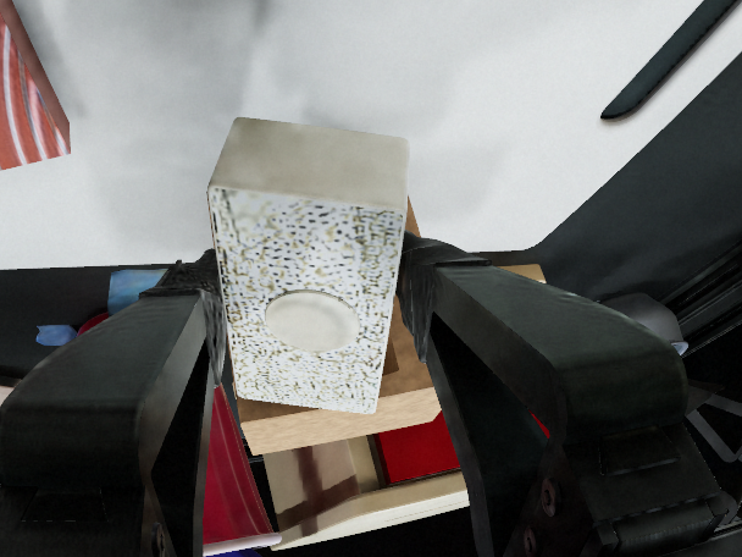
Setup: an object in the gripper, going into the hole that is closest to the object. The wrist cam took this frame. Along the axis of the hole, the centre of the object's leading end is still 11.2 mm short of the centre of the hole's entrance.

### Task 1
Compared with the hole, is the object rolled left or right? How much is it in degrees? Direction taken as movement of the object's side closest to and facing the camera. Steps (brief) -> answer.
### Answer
Across its leading end, its midline runs from [245, 364] to [378, 380]
Matched to the hole, that would run from [244, 383] to [376, 362]
So it's rolled about 19° left
=> 19° left
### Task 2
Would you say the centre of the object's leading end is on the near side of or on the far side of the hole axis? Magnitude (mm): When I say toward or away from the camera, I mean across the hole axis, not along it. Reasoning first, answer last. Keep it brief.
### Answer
Leading end at [311, 372], hole at [328, 347]
Gap along the axis ≈ 11.2 mm
Pushed straight in, it lands at [310, 384]
Its miss has a component of 38.4 px to the near side
Scale that way ≈ 3.33 px/mm
Offset = 38.4 / 3.33 = 11.5 mm
=> 11.5 mm to the near side
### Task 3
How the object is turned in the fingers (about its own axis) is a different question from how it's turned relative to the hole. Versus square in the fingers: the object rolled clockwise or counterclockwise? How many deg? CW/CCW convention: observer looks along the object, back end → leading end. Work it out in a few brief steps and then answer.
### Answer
Across its leading end, its midline runs from [245, 364] to [378, 380]
Square in the fingers, that would run from [244, 377] to [377, 367]
So it's rolled about 14° clockwise
=> 14° clockwise
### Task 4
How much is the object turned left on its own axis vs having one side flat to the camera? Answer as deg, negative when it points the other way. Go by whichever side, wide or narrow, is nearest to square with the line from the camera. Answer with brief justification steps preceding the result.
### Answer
Across its leading end, its midline runs from [245, 364] to [378, 380]
Square to the camera, that would run from [244, 371] to [378, 373]
So it's rolled about 8° left
=> +8
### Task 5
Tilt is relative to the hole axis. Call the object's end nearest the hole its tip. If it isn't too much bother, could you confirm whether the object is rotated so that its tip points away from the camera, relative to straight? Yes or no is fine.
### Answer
No
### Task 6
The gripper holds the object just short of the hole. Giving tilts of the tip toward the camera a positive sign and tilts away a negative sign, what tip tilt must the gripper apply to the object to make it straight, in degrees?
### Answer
-16°
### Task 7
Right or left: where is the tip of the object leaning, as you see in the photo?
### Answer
right
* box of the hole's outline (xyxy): [259, 300, 400, 396]
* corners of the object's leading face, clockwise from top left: [253, 332], [381, 347], [374, 415], [237, 398]
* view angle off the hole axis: 20°
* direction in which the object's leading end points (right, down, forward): [0.01, 0.68, 0.73]
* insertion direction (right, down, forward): [0.00, 0.45, 0.89]
